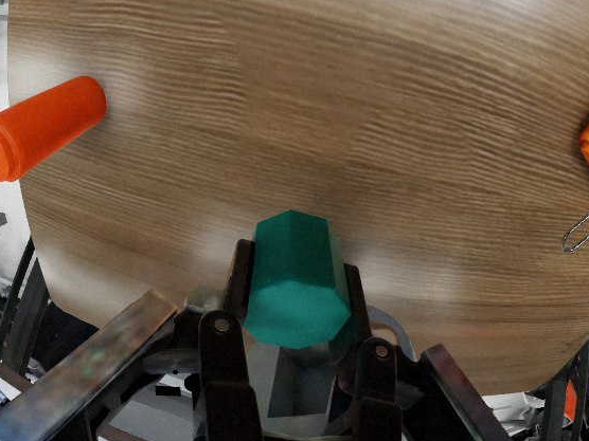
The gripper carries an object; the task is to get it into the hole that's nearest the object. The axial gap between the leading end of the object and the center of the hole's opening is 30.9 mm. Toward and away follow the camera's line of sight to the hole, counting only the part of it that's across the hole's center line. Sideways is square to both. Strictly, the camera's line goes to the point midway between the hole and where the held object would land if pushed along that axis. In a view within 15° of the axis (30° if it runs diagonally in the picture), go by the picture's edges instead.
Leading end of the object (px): (314, 306)

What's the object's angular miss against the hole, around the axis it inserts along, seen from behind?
5 degrees counterclockwise

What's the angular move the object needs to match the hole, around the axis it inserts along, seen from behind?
5 degrees clockwise
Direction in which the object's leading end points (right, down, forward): [0.45, 0.83, 0.33]

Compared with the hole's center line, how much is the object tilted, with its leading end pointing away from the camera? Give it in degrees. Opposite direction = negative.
3
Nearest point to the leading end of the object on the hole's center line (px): (283, 337)

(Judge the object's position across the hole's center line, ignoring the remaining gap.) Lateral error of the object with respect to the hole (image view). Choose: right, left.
Right

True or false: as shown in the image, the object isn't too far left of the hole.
True
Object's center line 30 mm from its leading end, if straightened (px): (282, 256)

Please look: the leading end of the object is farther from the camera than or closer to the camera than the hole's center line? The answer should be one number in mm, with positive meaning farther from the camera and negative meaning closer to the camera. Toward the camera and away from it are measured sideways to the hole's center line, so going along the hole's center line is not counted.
6.0

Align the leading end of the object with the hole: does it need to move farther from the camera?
No
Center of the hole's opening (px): (313, 374)

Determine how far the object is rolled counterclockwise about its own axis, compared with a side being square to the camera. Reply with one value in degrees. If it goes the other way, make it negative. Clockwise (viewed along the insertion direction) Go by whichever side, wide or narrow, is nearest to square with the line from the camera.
-24
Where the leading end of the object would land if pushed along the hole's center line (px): (339, 345)

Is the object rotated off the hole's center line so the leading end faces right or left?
Right
